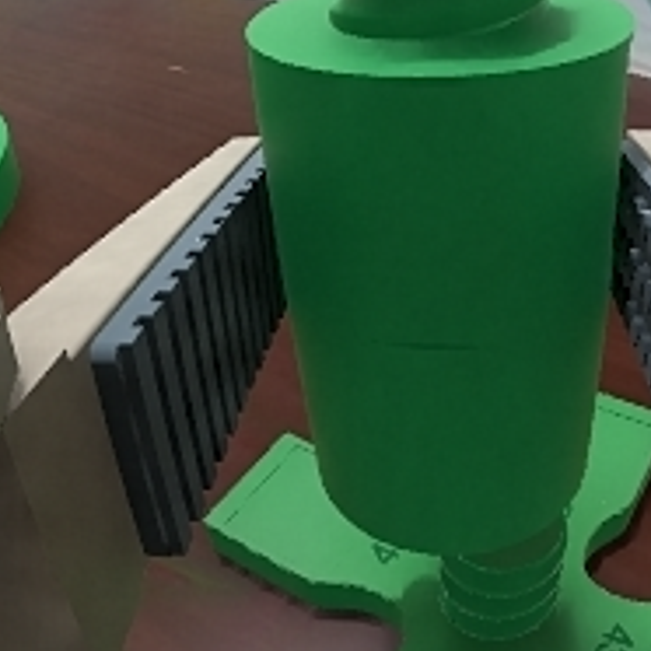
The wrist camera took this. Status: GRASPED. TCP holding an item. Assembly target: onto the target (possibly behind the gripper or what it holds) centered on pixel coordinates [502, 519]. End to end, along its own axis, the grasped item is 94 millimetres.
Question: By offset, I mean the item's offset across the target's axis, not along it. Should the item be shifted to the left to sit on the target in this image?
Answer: No
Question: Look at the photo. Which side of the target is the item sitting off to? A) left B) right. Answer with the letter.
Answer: A
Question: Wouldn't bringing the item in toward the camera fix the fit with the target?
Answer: No
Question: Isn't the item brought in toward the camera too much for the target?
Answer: Yes
